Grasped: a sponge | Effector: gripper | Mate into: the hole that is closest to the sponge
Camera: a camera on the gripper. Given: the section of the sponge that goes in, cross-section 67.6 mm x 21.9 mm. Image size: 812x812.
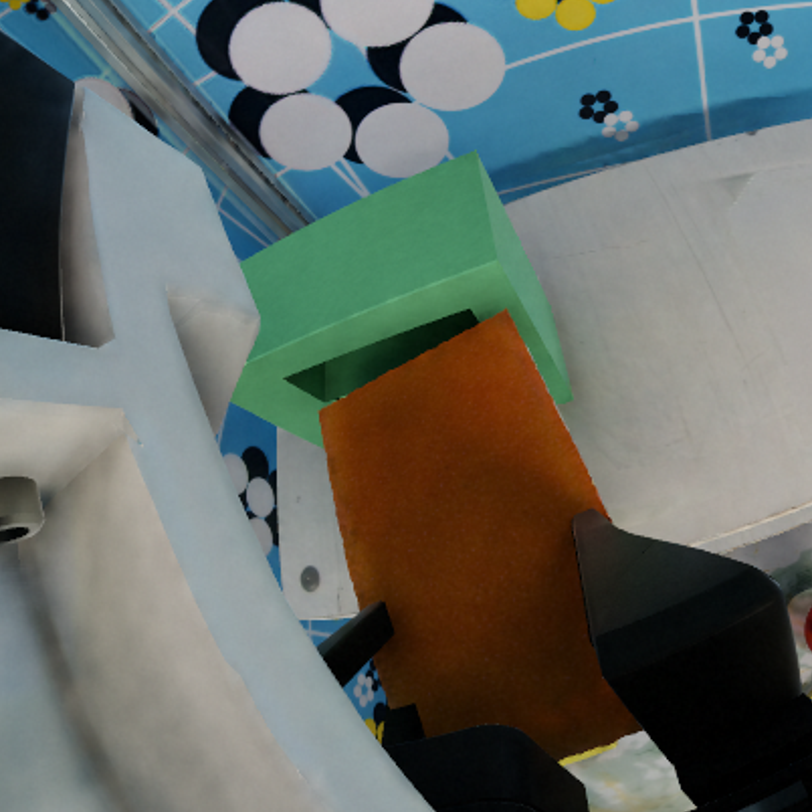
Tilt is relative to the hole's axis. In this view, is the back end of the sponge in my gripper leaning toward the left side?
No
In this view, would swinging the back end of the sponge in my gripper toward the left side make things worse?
No
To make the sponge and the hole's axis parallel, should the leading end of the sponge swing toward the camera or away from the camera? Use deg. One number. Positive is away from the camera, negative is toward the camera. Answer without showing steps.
-6.1
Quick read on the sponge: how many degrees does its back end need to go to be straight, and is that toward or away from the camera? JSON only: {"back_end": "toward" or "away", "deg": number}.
{"back_end": "away", "deg": 6.1}
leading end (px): (421, 376)
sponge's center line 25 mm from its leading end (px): (443, 444)
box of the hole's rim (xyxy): [282, 307, 496, 403]
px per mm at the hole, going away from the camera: 1.6
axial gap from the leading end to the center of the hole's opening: 7.2 mm
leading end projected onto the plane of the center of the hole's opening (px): (420, 356)
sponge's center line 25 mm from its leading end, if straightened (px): (429, 451)
